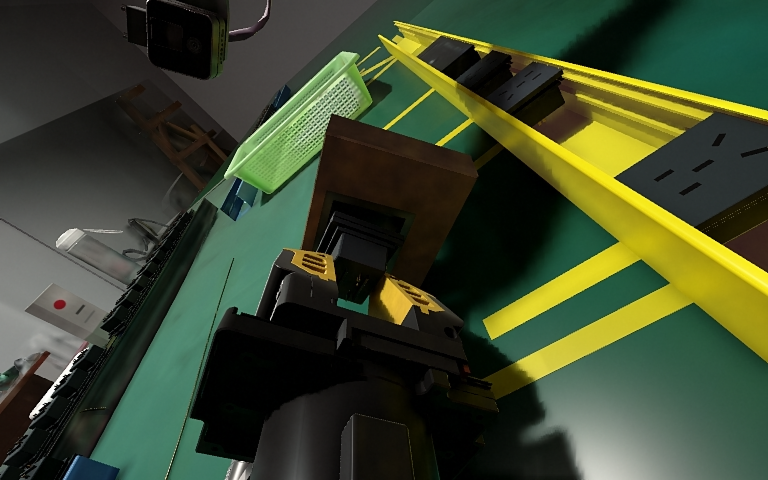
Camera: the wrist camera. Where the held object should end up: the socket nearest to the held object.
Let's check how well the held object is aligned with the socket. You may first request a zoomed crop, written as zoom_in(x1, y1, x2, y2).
zoom_in(280, 160, 430, 310)
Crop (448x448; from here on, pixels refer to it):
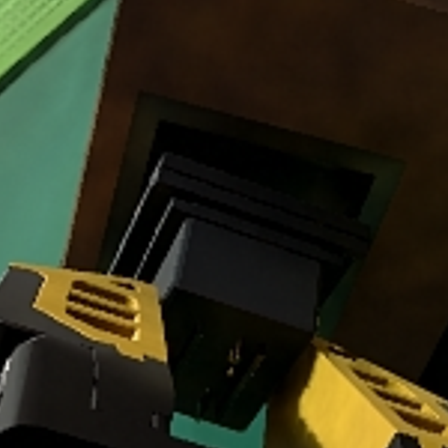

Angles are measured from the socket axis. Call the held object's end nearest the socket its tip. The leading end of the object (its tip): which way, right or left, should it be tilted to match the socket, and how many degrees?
Left, 3°

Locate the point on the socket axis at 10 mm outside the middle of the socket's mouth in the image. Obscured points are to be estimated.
(236, 265)

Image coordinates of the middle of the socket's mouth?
(239, 235)

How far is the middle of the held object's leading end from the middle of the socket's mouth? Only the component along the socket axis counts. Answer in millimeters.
9.3 mm

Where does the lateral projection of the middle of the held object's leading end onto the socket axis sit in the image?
(236, 263)

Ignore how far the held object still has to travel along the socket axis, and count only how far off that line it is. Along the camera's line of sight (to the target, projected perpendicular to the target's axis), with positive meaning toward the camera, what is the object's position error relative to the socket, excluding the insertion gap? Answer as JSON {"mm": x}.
{"mm": 1.5}

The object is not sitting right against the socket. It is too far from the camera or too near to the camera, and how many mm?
Too near to the camera, by 1.5 mm.

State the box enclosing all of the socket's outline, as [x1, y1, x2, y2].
[114, 119, 376, 335]

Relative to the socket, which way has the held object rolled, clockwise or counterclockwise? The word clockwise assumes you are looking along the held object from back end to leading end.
clockwise

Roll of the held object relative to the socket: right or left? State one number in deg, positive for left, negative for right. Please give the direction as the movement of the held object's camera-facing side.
-7

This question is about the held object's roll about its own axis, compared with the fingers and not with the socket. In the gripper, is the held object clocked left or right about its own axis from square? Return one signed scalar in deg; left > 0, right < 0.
0

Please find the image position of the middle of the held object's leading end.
(230, 257)

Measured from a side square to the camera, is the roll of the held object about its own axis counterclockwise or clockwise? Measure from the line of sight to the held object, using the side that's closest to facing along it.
clockwise

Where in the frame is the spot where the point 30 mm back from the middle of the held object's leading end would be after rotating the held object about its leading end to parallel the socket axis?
(219, 360)

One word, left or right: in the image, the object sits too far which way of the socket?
left

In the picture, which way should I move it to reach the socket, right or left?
right

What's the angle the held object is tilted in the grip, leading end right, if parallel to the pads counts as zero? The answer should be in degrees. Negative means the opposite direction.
0

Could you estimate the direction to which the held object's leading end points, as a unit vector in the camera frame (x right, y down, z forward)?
[0.08, -0.73, 0.68]

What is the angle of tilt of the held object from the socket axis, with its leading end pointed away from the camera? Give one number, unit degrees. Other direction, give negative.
-9
